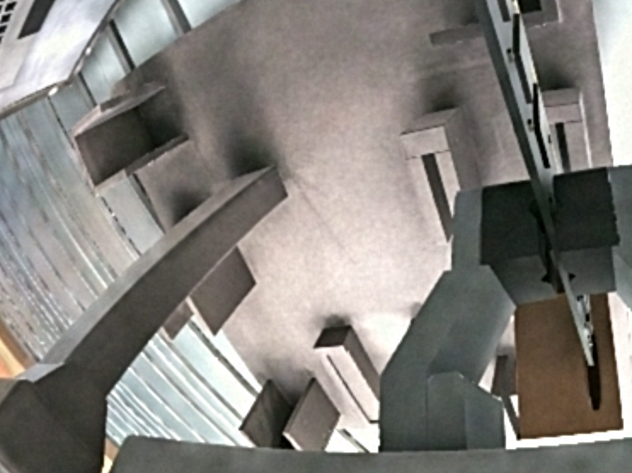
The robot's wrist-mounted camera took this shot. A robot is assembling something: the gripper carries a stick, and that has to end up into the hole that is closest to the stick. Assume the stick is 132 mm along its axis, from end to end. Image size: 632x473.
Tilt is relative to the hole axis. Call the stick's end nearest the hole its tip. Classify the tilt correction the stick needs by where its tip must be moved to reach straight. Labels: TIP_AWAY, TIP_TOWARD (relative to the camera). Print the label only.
TIP_AWAY

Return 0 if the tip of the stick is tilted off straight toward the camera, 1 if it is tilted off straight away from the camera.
0

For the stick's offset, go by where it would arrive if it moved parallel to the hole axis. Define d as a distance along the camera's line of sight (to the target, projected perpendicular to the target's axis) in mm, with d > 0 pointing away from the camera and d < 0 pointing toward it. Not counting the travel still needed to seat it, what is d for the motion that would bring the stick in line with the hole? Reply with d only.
-12.1

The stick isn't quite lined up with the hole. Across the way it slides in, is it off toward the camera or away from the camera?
away

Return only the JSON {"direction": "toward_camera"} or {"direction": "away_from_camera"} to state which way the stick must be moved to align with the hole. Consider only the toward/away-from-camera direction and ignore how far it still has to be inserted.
{"direction": "toward_camera"}
